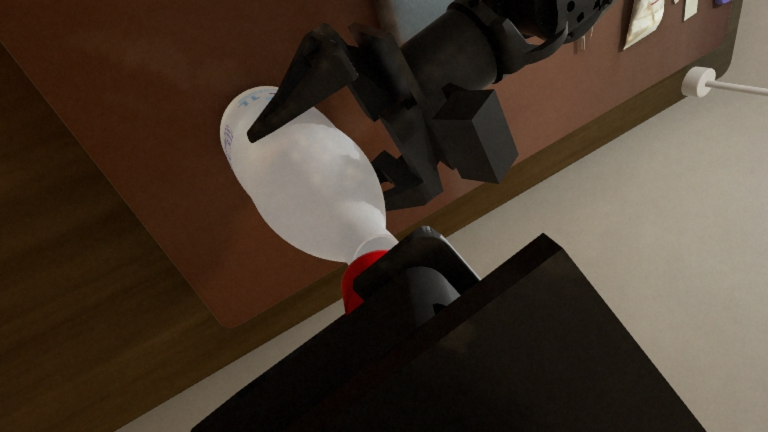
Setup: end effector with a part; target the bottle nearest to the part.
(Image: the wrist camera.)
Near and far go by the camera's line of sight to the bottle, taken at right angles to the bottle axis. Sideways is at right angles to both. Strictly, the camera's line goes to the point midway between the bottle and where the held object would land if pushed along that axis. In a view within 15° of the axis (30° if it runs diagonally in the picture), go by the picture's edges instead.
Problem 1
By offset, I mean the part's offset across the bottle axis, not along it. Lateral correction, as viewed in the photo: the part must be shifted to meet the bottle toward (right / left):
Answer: Right

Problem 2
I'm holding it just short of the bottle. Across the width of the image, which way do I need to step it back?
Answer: To the right.

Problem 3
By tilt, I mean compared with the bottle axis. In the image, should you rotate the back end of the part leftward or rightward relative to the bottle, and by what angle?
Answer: Rightward, 14°

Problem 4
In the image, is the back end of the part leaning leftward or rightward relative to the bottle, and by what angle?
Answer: Leftward, 14°

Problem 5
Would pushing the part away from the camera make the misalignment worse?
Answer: No

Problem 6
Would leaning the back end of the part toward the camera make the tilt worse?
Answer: Yes

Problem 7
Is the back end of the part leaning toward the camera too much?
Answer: Yes
